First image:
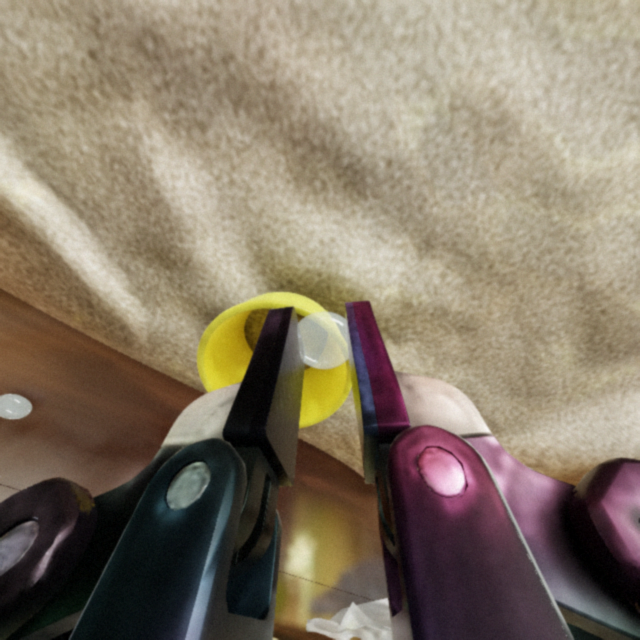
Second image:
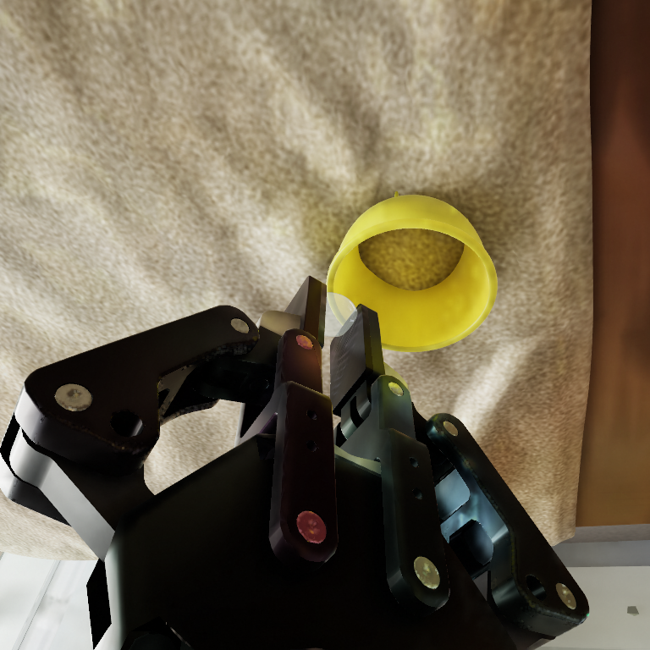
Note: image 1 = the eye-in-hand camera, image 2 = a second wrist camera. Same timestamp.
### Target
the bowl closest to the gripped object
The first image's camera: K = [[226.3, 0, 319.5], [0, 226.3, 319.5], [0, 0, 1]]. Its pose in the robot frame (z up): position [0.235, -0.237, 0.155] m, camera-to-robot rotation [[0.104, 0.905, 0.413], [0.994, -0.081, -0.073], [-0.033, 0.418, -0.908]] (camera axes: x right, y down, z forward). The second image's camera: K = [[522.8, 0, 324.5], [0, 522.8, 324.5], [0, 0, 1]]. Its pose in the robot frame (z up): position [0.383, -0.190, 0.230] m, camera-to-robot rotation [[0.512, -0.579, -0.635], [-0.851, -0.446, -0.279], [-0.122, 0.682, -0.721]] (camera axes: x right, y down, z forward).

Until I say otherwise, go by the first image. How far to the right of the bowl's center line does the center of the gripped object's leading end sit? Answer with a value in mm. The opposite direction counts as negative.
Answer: +13
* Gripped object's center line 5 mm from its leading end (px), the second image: (330, 318)
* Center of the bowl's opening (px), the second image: (409, 294)

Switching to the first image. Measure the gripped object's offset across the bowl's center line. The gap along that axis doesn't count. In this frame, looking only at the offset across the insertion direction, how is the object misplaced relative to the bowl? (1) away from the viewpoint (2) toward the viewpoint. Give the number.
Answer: 2

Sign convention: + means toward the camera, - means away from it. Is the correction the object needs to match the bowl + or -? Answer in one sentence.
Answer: The correction is -.
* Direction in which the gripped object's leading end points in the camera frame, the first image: [0.02, -0.43, 0.90]
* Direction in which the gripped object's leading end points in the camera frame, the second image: [0.12, -0.67, 0.73]

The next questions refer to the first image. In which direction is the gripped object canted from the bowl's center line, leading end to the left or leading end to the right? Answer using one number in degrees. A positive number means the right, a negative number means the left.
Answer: -1
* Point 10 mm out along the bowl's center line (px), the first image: (268, 394)
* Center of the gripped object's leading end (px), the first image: (323, 335)
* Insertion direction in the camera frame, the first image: [0.03, -0.42, 0.91]
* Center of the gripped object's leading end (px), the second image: (331, 309)
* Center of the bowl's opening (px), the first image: (274, 375)
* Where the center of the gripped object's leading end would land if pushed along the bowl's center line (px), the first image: (323, 328)
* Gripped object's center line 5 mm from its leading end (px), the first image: (323, 344)
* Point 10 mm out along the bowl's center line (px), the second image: (409, 313)
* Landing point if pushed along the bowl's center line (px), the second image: (333, 299)
